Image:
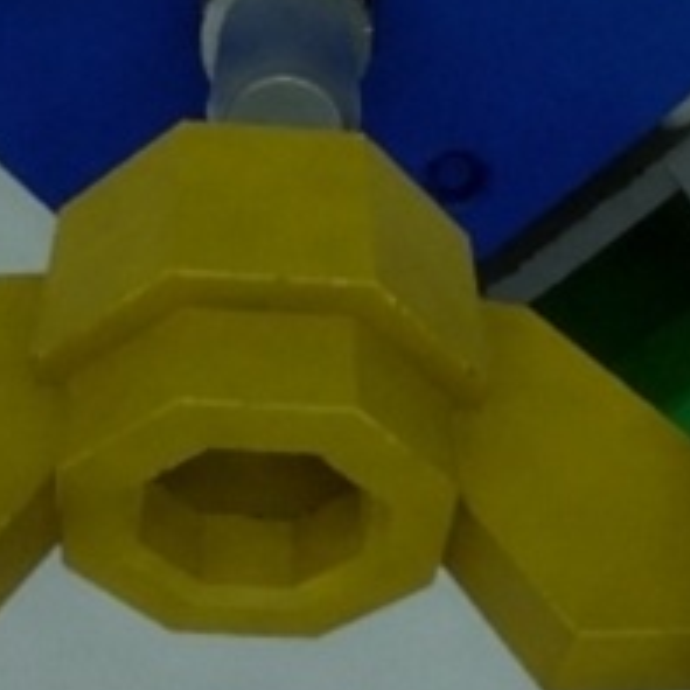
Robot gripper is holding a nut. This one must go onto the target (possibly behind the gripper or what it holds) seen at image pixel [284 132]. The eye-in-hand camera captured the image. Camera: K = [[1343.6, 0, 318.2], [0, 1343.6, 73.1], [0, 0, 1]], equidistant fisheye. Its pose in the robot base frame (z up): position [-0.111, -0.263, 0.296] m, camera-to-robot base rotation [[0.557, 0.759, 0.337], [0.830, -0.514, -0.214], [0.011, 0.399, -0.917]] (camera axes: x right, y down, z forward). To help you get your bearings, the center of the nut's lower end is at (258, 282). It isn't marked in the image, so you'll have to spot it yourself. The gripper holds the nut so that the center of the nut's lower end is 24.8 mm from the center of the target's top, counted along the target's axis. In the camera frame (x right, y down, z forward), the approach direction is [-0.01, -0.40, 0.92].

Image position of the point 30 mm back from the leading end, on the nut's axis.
(253, 569)
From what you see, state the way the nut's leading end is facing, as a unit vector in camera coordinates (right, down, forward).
[-0.02, -0.55, 0.83]
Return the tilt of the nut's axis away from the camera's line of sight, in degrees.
42 degrees
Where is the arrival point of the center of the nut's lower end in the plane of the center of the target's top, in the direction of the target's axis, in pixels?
(265, 152)
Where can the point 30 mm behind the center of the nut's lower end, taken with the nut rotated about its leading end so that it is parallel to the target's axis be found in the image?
(247, 519)
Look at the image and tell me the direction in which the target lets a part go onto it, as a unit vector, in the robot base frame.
[0.00, 0.00, -1.00]
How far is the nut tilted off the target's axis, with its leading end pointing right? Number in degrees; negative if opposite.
-1
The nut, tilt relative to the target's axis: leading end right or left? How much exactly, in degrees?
Left, 1 degree
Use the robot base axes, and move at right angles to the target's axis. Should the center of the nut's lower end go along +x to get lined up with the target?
No
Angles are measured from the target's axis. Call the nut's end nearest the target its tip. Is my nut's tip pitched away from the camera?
No.
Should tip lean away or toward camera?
away
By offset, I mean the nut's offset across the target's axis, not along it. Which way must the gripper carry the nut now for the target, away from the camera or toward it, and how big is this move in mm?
Toward the camera, 2.3 mm.
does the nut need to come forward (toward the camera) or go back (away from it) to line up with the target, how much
forward, 2.3 mm
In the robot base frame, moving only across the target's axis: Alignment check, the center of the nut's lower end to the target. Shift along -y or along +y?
+y
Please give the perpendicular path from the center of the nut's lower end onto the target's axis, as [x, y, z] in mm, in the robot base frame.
[-0.8, 2.8, 0.0]
